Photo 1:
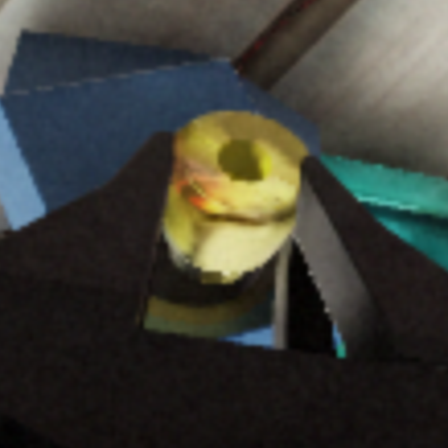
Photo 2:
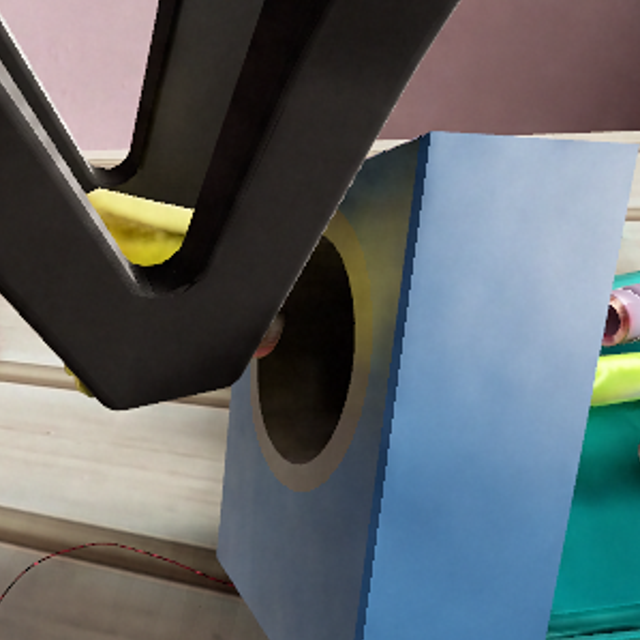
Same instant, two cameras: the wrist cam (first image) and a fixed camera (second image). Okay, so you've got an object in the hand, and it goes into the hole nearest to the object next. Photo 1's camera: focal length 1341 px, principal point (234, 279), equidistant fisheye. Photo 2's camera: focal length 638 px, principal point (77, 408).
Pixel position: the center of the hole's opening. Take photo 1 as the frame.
(186, 238)
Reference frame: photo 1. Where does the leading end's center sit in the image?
(210, 251)
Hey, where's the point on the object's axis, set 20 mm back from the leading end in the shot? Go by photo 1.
(240, 172)
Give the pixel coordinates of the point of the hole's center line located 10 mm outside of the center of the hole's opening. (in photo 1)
(201, 202)
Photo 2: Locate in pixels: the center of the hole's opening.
(297, 351)
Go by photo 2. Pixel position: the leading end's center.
(266, 301)
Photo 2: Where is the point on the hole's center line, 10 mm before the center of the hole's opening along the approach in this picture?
(213, 348)
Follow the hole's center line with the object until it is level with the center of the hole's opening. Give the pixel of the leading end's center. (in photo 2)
(299, 303)
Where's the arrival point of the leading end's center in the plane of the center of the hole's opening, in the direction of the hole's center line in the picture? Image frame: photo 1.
(204, 264)
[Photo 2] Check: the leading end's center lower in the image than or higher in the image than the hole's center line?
higher
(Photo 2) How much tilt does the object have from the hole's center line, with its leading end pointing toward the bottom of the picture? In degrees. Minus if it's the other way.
-1
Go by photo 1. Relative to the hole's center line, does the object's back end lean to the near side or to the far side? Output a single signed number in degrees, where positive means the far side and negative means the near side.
0
